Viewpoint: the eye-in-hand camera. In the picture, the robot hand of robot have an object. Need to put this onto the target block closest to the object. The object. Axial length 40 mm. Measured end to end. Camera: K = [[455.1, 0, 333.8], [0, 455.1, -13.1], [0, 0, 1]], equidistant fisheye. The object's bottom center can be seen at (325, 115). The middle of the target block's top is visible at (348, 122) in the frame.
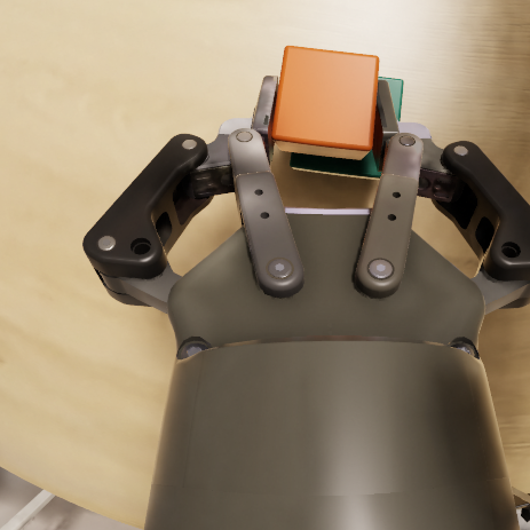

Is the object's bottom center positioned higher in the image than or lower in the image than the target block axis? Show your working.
Bottom at (325, 115), target block at (348, 122)
Gap along the axis ≈ 3.9 mm
Pushed straight on, it lands at (324, 116)
Its miss has a component of 5.7 px up in the image
Scale that way ≈ 2.04 px/mm
Offset = 5.7 / 2.04 = 2.8 mm
=> higher

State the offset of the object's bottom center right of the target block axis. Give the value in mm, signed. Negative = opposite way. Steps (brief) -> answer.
Bottom at (325, 115), target block at (348, 122)
Gap along the axis ≈ 3.9 mm
Pushed straight on, it lands at (324, 116)
Its miss has a component of 23.8 px left
Scale that way ≈ 2.08 px/mm
Offset = 23.8 / 2.08 = 11.4 mm
=> -11.4

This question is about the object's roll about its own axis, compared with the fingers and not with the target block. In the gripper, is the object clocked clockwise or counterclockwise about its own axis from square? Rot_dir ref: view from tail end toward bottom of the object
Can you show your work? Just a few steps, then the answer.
Across its bottom, its midline runs from (284, 110) to (366, 120)
Square in the fingers, that would run from (283, 114) to (366, 116)
So it's rolled about 5° clockwise
=> clockwise

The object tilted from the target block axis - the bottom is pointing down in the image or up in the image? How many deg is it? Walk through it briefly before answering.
Bottom at (325, 115)
30 mm back along its center line: (326, 101)
If it were straight, that would be at (327, 105)
The difference has a component of 3.4 px up in the image
At about 2.39 px/mm, that's 3.4 / 2.39 = 1.4 mm
Its tail end leans asin(1.4 / 30) = 3° that way, so its bottom points down in the image
=> down, 3 degrees

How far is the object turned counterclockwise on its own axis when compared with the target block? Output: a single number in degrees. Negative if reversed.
1
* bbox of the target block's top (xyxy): [288, 65, 404, 180]
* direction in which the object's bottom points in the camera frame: [-0.04, 0.46, 0.89]
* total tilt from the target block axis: 3 degrees
